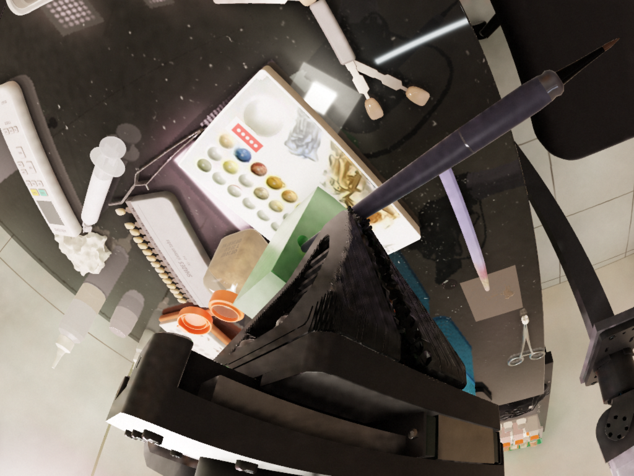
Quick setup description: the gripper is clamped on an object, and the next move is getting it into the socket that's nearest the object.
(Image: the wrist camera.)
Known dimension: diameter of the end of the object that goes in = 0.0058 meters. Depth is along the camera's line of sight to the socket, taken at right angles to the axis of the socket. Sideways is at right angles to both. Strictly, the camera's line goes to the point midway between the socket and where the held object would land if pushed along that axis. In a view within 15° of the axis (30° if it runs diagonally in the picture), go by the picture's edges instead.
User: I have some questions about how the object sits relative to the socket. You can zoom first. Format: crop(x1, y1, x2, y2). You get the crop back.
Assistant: crop(250, 190, 350, 290)
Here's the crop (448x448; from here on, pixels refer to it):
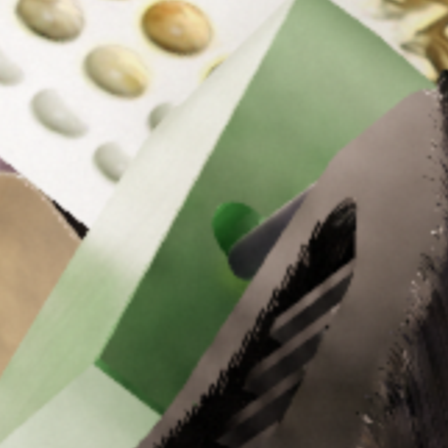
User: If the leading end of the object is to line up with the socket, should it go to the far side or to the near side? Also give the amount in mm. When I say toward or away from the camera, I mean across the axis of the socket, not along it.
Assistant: 4.8 mm to the far side
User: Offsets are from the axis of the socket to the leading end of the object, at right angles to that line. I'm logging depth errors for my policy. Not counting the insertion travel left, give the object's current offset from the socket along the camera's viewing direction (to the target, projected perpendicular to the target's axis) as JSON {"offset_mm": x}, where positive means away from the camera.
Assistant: {"offset_mm": -4.8}
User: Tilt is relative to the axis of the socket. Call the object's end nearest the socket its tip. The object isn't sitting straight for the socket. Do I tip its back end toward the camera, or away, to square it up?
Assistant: Away
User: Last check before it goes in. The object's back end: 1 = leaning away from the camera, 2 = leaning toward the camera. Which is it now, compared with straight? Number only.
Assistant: 2
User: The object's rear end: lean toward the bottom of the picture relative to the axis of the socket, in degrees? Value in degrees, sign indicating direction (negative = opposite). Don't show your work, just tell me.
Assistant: 4
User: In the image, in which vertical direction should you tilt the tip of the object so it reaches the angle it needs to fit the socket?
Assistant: Down
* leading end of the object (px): (240,265)
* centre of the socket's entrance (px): (246,237)
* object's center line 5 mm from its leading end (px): (265,248)
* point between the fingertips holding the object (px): (429,144)
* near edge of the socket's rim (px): (225,255)
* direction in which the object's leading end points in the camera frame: [-0.58, 0.39, 0.72]
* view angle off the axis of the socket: 50°
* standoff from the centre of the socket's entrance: 0.6 mm
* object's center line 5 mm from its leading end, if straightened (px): (266,243)
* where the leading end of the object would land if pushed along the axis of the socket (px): (237,268)
